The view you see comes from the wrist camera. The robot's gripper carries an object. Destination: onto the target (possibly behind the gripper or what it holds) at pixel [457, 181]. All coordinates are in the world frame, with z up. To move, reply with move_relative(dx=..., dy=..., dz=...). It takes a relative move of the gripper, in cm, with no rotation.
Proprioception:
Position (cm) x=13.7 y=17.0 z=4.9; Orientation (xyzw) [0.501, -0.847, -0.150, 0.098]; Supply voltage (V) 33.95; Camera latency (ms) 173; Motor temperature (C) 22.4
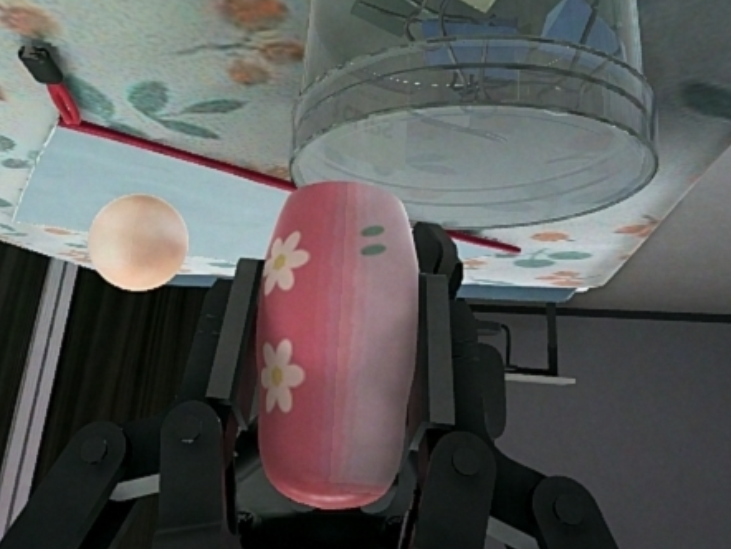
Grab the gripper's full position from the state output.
x=13.7 y=17.0 z=4.9

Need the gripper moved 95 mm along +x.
move_relative(dx=9.5, dy=0.0, dz=0.0)
